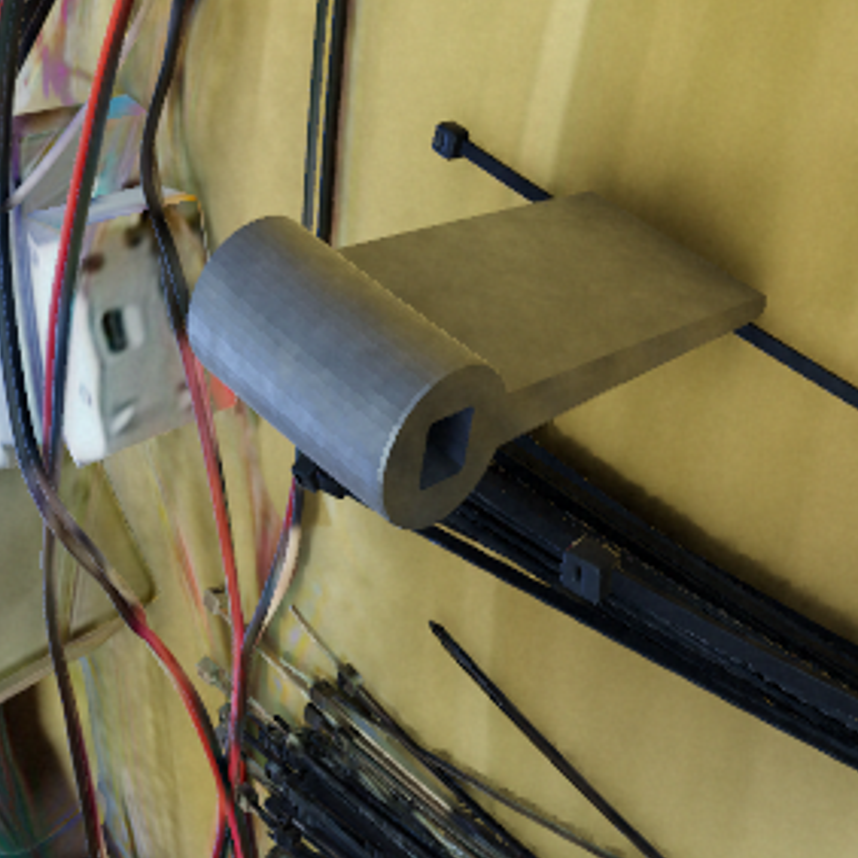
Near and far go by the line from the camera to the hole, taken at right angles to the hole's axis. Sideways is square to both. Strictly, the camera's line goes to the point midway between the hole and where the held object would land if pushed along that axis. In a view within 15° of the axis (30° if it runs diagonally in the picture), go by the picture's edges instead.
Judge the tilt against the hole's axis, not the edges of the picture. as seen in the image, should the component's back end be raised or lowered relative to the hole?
it should be lowered.

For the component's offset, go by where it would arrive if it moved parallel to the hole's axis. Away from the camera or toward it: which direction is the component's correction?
Toward the camera.

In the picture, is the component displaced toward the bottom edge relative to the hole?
Yes

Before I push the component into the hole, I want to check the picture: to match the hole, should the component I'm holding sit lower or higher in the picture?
higher

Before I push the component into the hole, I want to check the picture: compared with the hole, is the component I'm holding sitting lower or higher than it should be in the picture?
lower
